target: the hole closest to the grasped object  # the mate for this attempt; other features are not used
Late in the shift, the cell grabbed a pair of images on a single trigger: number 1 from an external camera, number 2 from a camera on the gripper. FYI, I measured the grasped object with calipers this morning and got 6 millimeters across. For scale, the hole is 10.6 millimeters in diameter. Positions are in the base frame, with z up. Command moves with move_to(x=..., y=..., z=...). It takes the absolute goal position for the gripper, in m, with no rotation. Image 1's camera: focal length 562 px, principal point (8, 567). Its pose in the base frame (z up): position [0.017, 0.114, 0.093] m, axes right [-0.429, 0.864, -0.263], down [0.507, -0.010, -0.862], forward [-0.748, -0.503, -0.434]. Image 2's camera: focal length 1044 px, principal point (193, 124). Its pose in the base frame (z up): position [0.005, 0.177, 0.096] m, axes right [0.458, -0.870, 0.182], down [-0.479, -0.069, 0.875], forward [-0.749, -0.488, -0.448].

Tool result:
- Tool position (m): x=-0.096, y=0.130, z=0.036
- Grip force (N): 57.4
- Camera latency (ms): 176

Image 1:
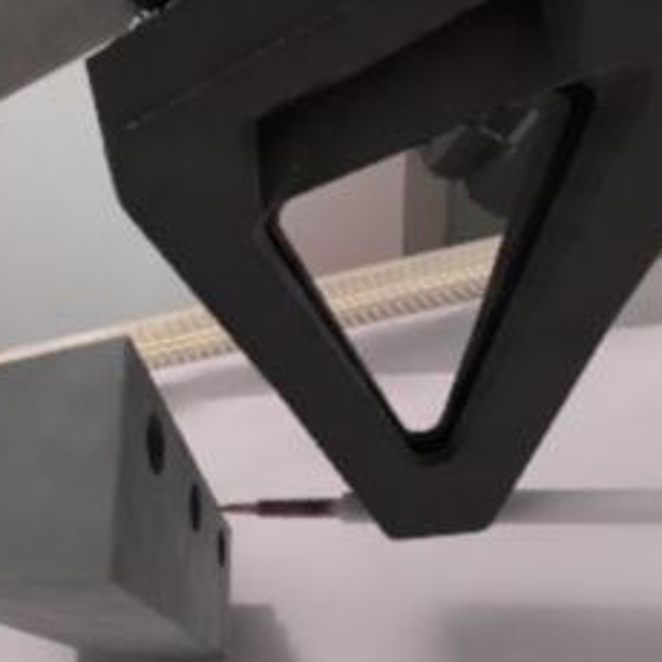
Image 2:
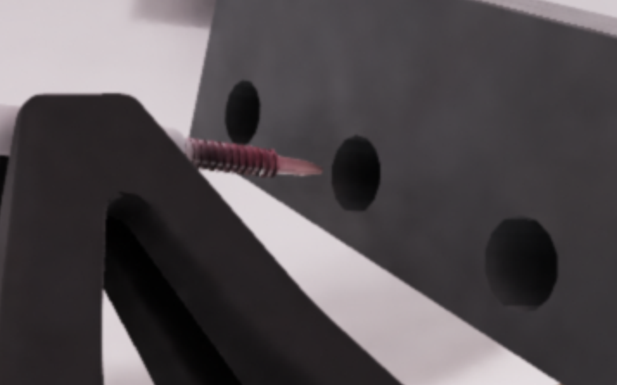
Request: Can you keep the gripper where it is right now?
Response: move_to(x=-0.096, y=0.130, z=0.036)
